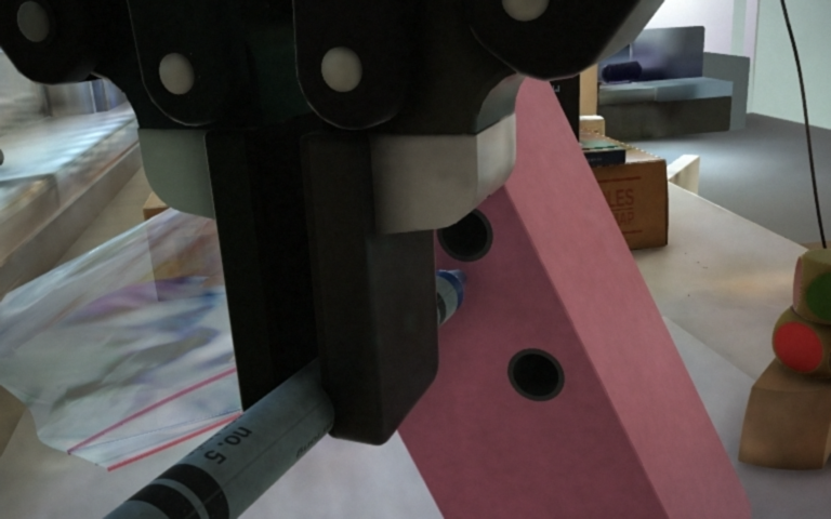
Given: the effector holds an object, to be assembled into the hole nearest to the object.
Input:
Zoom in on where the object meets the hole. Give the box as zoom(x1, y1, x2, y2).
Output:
zoom(360, 170, 580, 390)
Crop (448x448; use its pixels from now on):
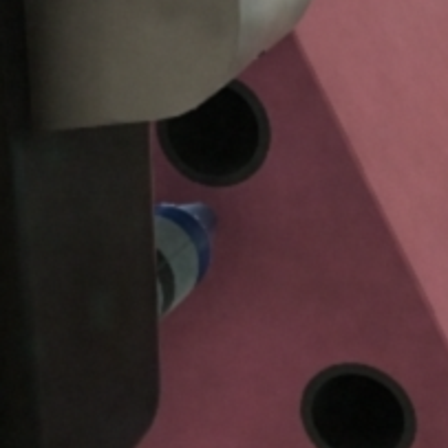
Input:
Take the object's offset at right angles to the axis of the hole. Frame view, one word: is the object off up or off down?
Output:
down
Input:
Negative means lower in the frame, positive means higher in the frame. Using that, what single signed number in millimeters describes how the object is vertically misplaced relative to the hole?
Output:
-7.2 mm
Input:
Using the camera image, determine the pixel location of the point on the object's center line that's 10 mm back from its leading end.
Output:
(165, 250)
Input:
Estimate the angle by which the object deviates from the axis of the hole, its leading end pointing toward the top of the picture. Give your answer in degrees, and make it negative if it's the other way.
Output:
-3
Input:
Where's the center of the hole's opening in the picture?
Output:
(212, 129)
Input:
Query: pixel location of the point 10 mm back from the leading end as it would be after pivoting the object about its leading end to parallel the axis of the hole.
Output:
(164, 256)
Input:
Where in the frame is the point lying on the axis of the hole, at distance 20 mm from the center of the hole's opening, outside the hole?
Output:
(129, 199)
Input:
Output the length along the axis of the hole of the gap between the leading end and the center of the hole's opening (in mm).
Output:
3.7
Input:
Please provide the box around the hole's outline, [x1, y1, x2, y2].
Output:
[166, 83, 258, 175]
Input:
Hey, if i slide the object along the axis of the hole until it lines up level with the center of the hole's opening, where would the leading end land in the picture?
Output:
(217, 204)
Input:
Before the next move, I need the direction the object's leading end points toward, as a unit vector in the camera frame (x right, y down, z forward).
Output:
[0.38, -0.26, 0.89]
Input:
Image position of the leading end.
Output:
(204, 217)
